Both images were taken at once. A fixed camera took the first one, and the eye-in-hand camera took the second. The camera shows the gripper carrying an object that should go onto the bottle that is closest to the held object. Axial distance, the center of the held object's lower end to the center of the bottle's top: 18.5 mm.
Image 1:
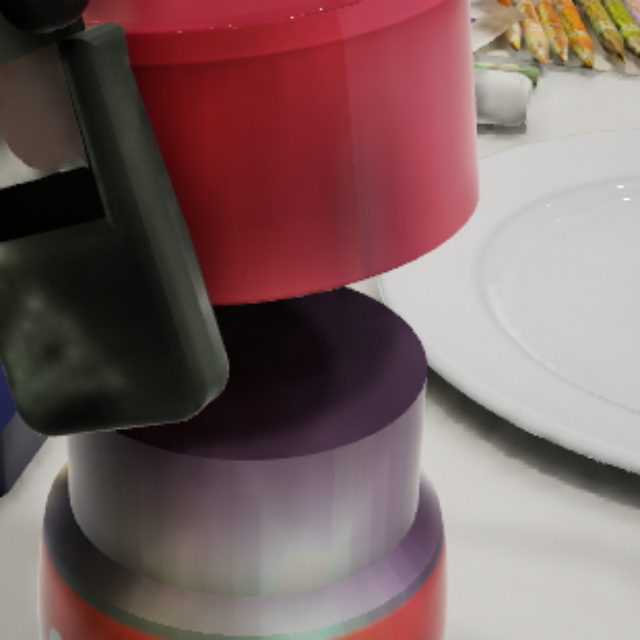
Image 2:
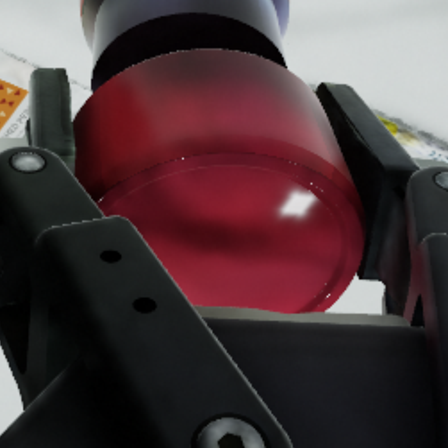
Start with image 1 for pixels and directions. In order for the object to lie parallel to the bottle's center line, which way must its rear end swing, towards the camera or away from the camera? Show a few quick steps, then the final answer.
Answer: If it were straight, the object would be seen about 64° from end-on
It's seen about 69° from end-on
Its rear end leans 69 - 64 = 5° away from the camera, so its leading end points towards the camera
Answer: towards

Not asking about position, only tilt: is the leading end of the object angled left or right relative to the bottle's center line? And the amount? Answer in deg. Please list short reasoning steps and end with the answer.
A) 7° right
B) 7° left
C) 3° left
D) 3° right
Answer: Leading end at (247, 208)
20 mm back along its center line: (226, 30)
If it were straight, that would be at (249, 34)
The difference has a component of 23.4 px left
At about 9.6 px/mm, that's 23.4 / 9.6 = 2.4 mm
Its rear end leans asin(2.4 / 20) = 7° that way, so its leading end points right
Answer: A
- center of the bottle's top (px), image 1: (245, 354)
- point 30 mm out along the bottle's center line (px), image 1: (249, 110)
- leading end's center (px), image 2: (194, 154)
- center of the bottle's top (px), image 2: (188, 88)
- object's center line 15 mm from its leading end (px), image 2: (203, 210)
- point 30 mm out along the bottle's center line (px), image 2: (198, 202)
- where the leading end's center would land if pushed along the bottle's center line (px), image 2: (188, 88)
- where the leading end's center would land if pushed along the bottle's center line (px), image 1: (245, 354)
